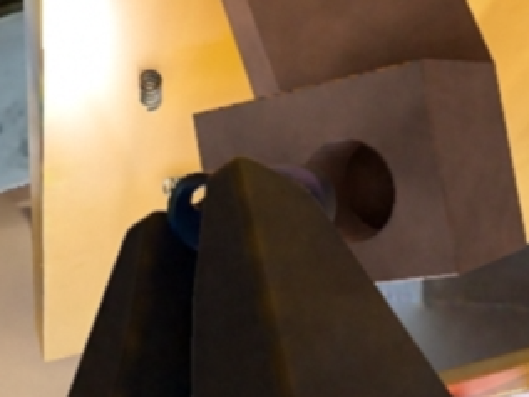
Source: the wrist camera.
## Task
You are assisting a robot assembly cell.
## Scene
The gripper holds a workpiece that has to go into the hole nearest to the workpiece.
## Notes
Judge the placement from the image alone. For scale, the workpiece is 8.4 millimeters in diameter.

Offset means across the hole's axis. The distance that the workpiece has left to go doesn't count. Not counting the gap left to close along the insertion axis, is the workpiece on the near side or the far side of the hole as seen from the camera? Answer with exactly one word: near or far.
far
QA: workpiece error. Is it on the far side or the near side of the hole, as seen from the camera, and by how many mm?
Far side, 2.6 mm
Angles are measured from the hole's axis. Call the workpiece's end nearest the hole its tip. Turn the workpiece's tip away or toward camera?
away
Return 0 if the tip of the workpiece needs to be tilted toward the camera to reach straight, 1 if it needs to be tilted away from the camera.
1
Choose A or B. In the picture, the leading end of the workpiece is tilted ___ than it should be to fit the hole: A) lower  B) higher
A
